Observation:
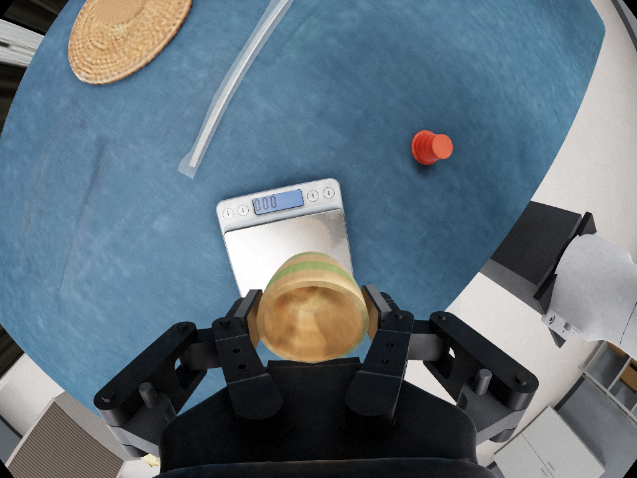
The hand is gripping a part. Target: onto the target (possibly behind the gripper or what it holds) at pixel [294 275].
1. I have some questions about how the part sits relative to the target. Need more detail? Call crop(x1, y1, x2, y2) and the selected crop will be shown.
crop(170, 110, 460, 400)
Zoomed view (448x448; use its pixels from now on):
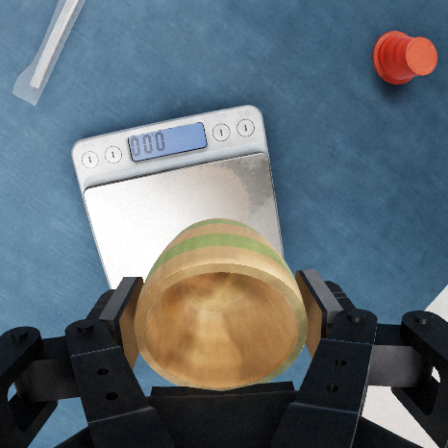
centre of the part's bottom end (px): (219, 267)
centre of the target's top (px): (191, 255)
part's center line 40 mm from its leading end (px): (221, 327)
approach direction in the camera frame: [-0.10, -0.28, 0.96]
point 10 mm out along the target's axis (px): (192, 263)
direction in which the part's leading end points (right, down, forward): [-0.04, -0.37, 0.93]
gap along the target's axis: 45.8 mm
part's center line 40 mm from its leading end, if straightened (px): (228, 318)
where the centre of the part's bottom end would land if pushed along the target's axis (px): (212, 230)

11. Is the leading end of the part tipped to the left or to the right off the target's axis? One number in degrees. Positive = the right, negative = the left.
4

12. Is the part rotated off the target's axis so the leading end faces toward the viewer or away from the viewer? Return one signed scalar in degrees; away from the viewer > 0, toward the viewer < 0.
-5

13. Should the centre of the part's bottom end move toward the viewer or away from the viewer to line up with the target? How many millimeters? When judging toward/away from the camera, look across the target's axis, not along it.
away, 13.5 mm

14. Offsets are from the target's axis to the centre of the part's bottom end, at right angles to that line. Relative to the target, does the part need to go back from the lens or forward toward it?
Back from the lens, 13.5 mm.
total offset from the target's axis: 18.3 mm
